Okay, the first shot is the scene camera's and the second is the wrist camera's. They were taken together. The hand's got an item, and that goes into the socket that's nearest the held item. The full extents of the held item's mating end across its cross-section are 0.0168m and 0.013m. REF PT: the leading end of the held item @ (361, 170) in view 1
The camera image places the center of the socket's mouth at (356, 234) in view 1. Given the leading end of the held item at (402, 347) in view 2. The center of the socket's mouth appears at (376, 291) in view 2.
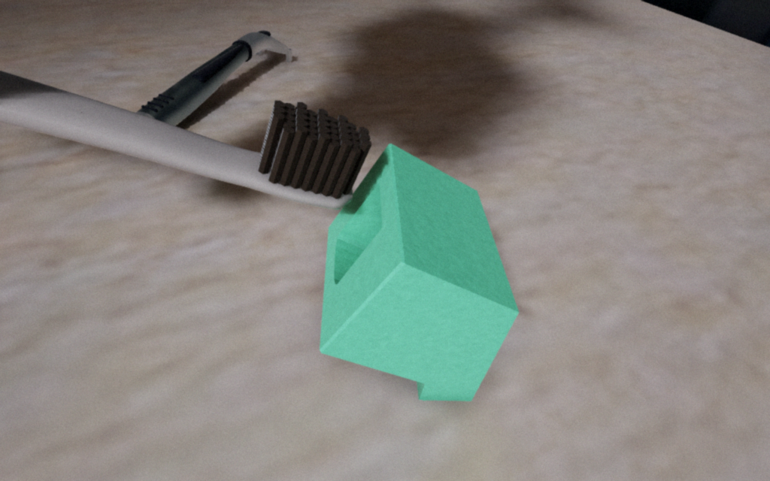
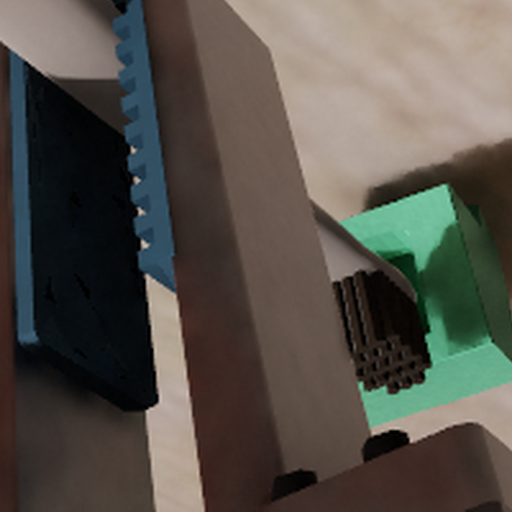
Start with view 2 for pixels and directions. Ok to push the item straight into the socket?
No. Tilt the item's tail end 7° right and 8° down in the image, pivoting on its leading end. Shift the item 7.0 mm left and 12.3 mm up in the image. Then push it straight in.
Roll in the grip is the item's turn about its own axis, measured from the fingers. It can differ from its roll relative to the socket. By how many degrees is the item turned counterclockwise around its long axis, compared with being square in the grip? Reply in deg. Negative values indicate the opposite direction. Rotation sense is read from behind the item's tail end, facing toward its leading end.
-2
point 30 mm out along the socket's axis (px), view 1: (230, 179)
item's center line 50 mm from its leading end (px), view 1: (94, 96)
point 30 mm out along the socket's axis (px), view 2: (319, 242)
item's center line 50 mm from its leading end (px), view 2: (259, 223)
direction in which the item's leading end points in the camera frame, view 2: [0.42, 0.54, 0.73]
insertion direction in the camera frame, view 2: [0.30, 0.44, 0.85]
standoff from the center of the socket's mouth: 6.6 mm
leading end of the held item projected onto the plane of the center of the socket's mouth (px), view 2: (413, 356)
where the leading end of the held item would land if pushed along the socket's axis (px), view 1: (387, 183)
